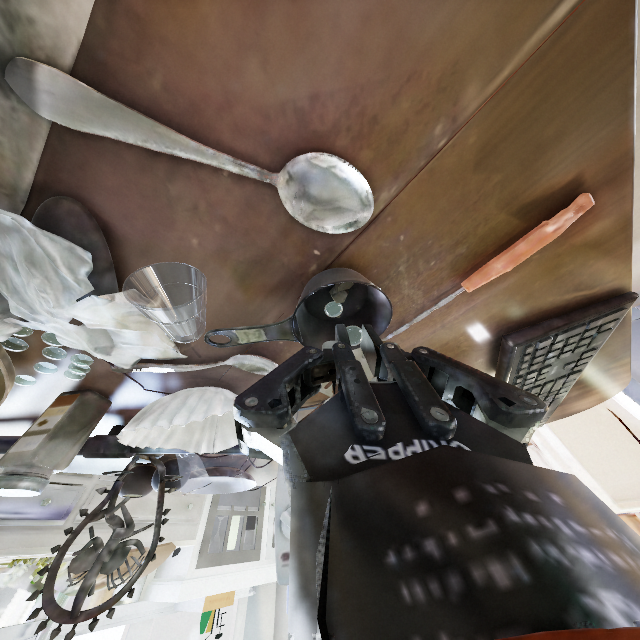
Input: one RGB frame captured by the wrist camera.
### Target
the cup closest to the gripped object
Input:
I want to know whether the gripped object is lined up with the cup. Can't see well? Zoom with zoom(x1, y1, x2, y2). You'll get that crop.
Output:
zoom(270, 230, 490, 450)
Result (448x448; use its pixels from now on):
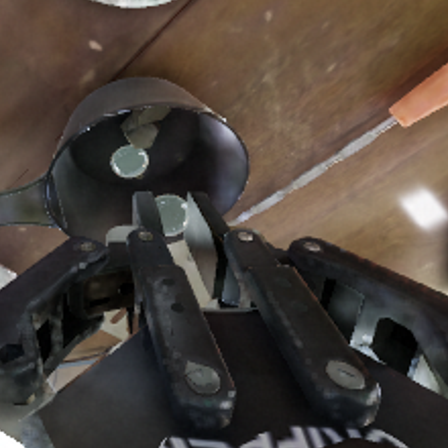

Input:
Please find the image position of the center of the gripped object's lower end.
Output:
(166, 211)

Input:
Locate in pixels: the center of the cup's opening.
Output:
(148, 190)

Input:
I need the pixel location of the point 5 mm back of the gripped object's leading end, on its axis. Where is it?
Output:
(168, 217)

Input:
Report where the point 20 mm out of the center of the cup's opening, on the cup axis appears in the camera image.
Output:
(156, 224)

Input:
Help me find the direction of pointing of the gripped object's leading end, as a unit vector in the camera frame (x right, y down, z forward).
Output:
[-0.01, -0.48, 0.88]

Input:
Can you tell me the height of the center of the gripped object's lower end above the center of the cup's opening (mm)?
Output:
10 mm

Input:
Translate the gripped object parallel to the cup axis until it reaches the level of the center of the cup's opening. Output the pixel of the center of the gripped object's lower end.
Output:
(161, 195)

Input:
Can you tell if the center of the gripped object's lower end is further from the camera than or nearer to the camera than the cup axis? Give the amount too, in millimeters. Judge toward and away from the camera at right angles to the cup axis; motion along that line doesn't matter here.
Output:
Further, 5 mm

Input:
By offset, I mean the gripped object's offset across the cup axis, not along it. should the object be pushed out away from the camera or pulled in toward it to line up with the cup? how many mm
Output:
pulled in toward the camera, 5 mm

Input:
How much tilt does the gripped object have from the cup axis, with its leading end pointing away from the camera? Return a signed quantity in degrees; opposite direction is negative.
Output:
+14

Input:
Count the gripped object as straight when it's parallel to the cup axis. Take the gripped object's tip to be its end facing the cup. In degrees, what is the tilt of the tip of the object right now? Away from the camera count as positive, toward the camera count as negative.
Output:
+14°
